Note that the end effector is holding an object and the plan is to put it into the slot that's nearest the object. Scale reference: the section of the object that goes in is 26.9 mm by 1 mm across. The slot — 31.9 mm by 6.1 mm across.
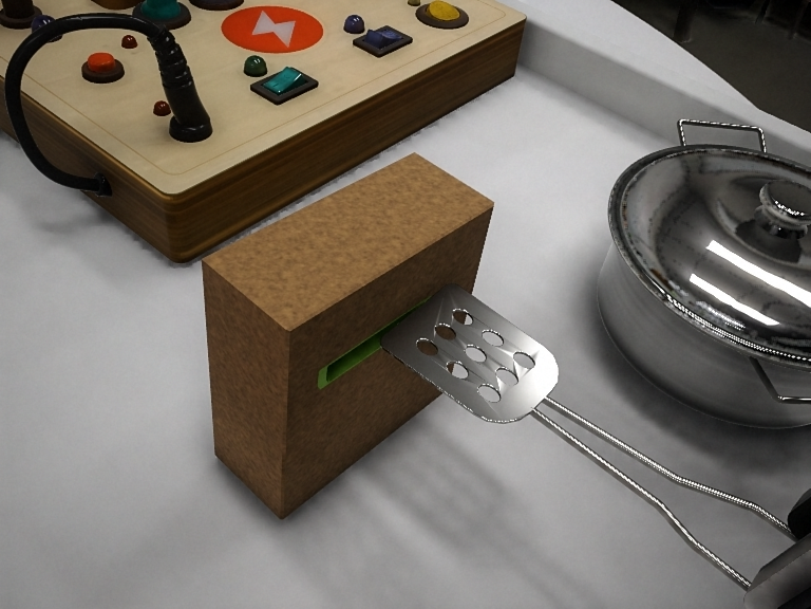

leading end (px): (414, 310)
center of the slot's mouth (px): (377, 340)
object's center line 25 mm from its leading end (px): (497, 370)
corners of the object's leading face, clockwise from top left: (376, 340), (450, 280), (450, 282), (375, 342)
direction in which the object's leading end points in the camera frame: [-0.73, -0.53, 0.43]
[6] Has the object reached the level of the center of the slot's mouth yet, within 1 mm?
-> yes
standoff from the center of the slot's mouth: 0.4 mm
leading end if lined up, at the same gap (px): (378, 341)
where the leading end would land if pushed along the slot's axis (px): (413, 309)
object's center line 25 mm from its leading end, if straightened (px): (496, 371)
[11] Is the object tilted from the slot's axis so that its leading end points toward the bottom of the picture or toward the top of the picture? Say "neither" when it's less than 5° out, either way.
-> neither
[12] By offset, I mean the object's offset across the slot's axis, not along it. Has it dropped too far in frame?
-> No
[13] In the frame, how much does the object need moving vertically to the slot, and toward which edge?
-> 10.9 mm, toward the bottom edge
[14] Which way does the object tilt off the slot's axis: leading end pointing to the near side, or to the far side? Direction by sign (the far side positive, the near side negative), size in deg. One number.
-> 0
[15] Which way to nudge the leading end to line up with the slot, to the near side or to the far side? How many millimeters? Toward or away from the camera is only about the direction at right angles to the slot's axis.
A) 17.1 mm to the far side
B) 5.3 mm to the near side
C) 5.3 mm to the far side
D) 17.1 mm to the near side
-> B
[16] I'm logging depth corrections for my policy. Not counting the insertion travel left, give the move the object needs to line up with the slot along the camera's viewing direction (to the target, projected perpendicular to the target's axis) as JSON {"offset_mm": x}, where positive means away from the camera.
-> {"offset_mm": -5.3}
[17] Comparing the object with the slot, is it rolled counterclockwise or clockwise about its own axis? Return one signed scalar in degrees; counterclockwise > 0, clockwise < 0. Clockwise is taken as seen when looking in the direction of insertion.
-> 7
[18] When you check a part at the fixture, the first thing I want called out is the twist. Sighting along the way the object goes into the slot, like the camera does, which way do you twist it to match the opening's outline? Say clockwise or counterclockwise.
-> clockwise
